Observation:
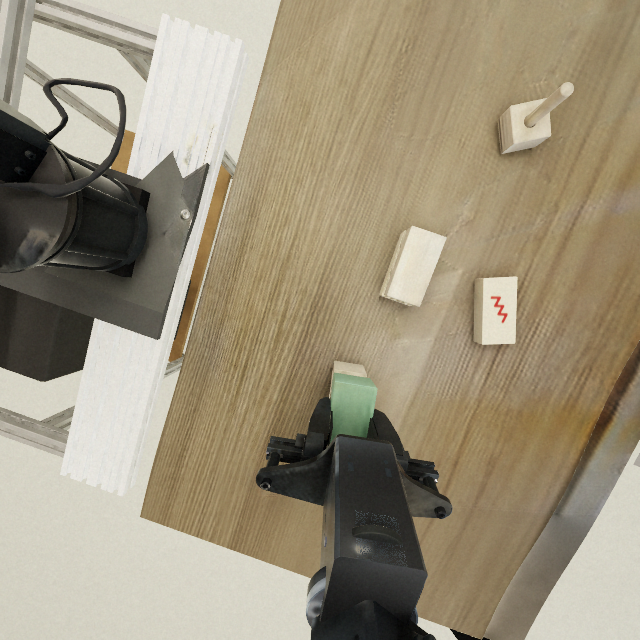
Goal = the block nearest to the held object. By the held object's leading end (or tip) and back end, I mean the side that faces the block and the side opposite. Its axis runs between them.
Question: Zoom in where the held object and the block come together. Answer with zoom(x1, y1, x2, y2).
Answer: zoom(280, 320, 420, 460)
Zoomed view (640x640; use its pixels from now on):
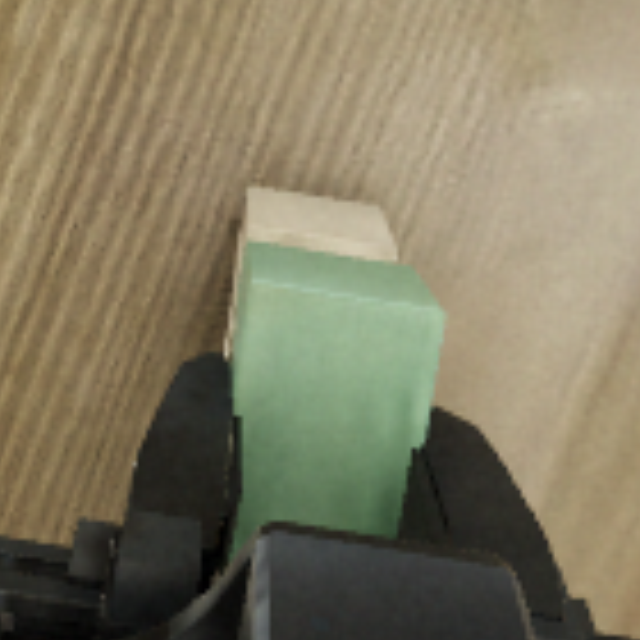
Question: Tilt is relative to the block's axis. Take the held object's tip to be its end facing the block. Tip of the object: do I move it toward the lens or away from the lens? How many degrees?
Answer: Toward the lens, 5°
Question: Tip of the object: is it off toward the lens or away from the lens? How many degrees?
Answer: Away from the lens, 5°
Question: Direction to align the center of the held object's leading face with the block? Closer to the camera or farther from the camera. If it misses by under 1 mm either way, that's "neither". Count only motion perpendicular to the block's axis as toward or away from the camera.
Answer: farther
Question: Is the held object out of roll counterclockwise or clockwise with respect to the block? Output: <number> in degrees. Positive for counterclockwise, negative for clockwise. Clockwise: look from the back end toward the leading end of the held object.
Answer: 0
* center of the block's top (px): (297, 386)
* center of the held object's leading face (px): (302, 418)
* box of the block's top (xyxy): [199, 223, 400, 544]
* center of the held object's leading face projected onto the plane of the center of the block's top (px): (297, 365)
